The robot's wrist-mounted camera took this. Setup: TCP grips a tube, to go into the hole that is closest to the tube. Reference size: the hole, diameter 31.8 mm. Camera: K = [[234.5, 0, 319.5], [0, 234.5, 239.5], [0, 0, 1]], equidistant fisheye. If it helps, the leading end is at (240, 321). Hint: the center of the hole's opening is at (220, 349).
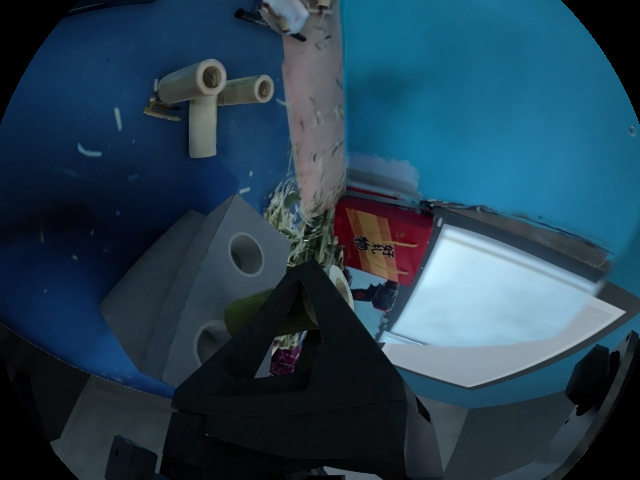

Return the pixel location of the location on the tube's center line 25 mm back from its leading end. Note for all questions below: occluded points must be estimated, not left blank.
(274, 312)

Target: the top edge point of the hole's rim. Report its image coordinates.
(215, 323)

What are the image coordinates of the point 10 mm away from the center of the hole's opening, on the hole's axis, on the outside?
(229, 349)

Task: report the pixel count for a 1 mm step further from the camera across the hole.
1.4

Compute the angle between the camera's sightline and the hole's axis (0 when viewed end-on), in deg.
31.9

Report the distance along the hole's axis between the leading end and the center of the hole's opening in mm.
15.0 mm

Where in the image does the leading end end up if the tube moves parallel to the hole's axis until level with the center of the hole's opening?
(226, 324)

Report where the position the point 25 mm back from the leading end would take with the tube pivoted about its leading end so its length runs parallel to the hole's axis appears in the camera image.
(270, 314)

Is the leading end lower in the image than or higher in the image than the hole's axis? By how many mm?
15.2 mm higher

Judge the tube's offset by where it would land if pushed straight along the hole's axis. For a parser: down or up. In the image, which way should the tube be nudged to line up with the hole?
down

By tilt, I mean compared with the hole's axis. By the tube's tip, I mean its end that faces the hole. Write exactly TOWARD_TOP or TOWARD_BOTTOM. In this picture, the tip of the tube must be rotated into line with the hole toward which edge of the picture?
TOWARD_TOP

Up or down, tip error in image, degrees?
Down 2.1°

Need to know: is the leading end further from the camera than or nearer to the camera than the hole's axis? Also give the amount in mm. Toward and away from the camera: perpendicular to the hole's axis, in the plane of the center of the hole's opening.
8.3 mm further

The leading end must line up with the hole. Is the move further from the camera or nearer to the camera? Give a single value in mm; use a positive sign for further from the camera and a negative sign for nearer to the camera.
-8.3

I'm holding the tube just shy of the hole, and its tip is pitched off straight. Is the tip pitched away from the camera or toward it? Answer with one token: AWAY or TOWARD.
TOWARD
